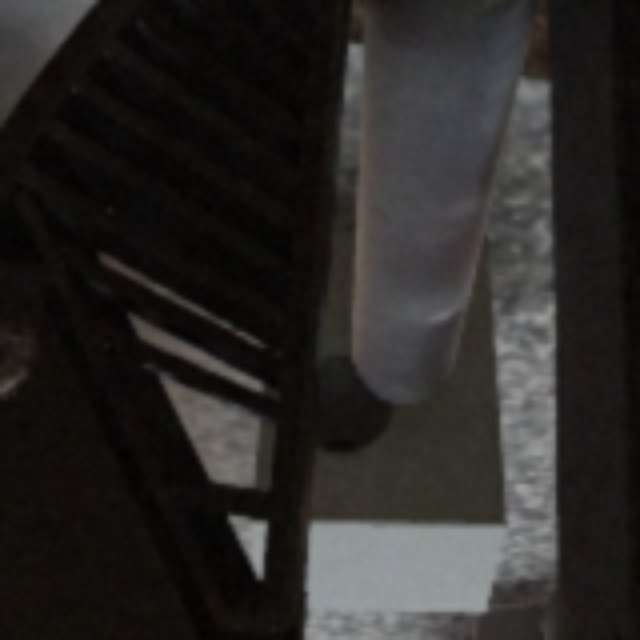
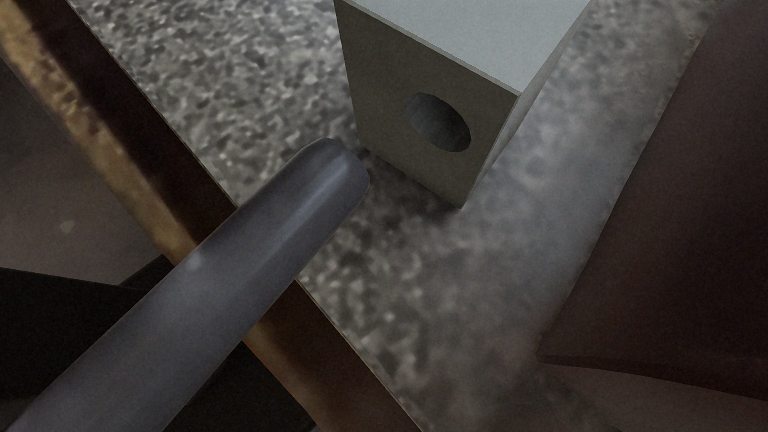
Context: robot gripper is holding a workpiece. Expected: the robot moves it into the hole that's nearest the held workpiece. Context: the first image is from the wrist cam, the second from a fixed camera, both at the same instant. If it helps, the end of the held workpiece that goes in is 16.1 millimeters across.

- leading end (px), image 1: [402, 359]
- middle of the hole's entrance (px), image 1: [341, 402]
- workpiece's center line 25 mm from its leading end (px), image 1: [411, 288]
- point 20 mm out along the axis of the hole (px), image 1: [343, 338]
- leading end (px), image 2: [343, 163]
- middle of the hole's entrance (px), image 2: [436, 124]
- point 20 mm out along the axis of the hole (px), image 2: [384, 190]
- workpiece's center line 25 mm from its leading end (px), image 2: [256, 254]
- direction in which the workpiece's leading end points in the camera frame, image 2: [0.59, -0.71, 0.37]
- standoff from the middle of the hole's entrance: 21 mm
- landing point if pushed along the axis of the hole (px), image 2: [404, 92]
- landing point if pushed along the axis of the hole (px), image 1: [395, 426]
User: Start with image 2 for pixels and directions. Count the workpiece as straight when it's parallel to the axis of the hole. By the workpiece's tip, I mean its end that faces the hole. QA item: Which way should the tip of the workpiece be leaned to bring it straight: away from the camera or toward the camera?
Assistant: The tip should be leaned 7° toward the camera.
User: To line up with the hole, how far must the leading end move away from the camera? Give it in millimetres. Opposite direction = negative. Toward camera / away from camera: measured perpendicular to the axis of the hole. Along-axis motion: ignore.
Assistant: 1
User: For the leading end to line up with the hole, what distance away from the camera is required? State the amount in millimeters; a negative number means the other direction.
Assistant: 1
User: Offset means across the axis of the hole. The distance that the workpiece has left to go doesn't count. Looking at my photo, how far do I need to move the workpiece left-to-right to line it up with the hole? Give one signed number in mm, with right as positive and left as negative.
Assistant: +10 mm
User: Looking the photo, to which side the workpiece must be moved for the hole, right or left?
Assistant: Right
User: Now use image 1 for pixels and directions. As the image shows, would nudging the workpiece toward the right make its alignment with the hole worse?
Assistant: Yes
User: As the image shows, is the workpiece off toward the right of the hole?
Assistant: Yes
